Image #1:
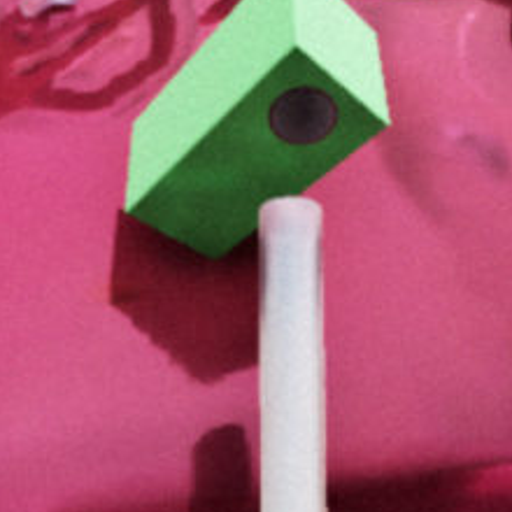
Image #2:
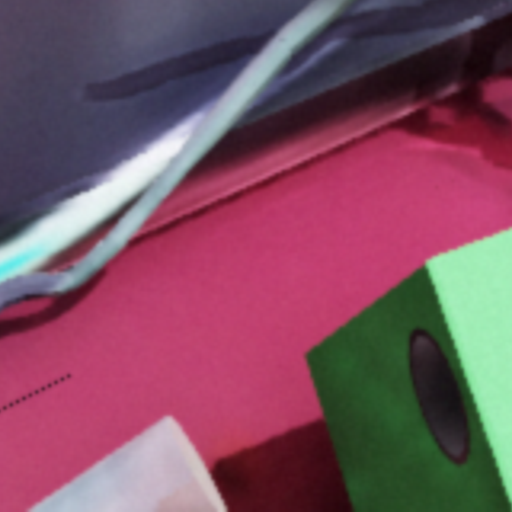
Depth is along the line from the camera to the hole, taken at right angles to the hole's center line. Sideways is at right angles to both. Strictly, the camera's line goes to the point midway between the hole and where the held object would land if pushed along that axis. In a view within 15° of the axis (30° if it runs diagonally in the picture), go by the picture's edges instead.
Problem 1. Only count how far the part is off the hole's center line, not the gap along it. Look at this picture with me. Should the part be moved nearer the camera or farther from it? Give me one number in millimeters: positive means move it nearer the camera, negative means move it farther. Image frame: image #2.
+2.3 mm
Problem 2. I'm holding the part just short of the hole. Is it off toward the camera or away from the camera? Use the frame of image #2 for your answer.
It's off away from the camera.
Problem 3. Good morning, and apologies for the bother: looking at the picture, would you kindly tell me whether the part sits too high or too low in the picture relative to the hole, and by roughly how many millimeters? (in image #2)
Too high, by 2.1 mm
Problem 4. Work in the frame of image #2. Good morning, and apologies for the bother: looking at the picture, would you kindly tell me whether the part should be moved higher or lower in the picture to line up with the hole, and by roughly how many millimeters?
Lower, by 2.1 mm
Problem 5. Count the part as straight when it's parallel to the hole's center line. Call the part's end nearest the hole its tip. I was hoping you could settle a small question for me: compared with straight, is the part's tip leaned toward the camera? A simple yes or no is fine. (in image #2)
Yes
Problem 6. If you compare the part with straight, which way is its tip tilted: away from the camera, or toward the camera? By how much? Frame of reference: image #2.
Toward the camera, 16.1 degrees
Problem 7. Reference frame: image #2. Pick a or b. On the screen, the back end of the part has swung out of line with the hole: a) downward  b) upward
a
